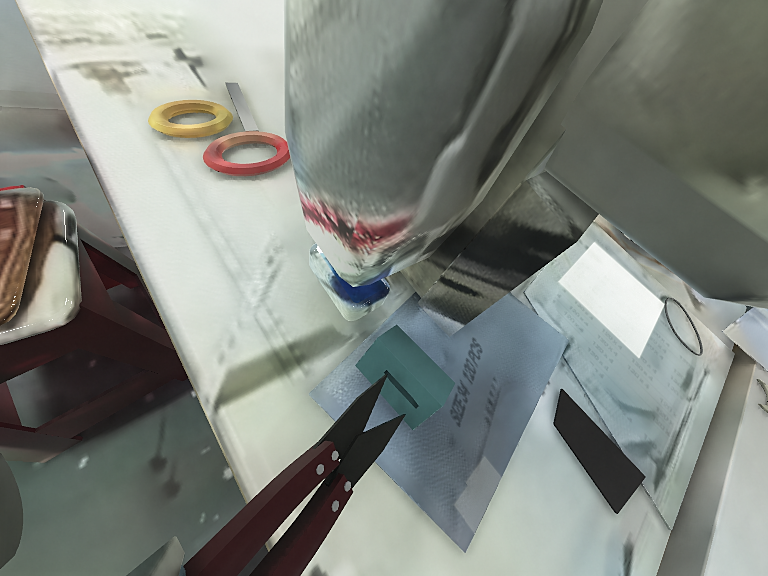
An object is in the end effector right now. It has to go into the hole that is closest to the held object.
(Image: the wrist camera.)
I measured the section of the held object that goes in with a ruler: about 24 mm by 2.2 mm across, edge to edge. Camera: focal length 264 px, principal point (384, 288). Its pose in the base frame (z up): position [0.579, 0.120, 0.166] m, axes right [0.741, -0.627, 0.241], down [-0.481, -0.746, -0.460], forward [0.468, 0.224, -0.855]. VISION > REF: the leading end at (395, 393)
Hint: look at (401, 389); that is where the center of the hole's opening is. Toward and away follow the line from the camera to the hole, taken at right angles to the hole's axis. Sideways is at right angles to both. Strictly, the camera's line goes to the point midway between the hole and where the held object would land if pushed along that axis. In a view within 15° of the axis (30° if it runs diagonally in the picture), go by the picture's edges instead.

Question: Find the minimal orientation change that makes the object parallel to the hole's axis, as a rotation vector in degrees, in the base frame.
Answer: [-1, 5, -1]
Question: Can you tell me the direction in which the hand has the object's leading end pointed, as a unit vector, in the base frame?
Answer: [0.90, 0.04, -0.43]
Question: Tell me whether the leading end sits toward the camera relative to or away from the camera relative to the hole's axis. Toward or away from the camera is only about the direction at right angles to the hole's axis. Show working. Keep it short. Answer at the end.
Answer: Leading end at (395, 393), hole at (401, 389)
Gap along the axis ≈ 12.9 mm
Pushed straight in, it lands at (406, 381)
Its miss has a component of 9.8 px toward the camera
Scale that way ≈ 1.43 px/mm
Offset = 9.8 / 1.43 = 6.9 mm
Final answer: Toward
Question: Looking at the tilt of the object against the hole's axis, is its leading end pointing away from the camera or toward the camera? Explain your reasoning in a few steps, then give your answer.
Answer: If it were straight, the object would be seen about 43° from end-on
It's seen about 49° from end-on
Its back end leans 49 - 43 = 6° away from the camera, so its leading end points toward the camera
Final answer: Toward
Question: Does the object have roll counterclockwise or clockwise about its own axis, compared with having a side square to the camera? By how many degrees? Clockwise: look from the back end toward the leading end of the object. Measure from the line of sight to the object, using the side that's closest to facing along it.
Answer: Clockwise, 31 degrees
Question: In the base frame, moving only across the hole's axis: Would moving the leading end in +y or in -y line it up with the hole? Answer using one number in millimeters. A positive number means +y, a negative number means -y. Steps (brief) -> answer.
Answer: Move right ≈ 0.5 mm, along [0.11, -0.99, 0.13]
Move away from the camera ≈ 6.9 mm, along [-0.50, -0.17, -0.85]
y: 0.5 × -0.99 + 6.9 × -0.17 = -1.7 mm
Final answer: -1.7
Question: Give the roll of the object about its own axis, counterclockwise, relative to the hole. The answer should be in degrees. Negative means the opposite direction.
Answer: -27
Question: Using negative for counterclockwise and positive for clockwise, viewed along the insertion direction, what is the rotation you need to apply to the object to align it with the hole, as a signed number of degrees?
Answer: -27°
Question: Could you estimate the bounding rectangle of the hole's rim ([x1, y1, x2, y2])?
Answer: [383, 370, 419, 408]
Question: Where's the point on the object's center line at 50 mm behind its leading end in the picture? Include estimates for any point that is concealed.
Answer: (322, 480)
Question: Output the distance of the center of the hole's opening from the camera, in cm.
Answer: 15.5 cm
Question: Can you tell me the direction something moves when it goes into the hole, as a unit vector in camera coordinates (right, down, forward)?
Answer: [0.50, -0.20, 0.84]
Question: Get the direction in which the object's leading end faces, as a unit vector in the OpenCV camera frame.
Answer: [0.54, -0.27, 0.80]
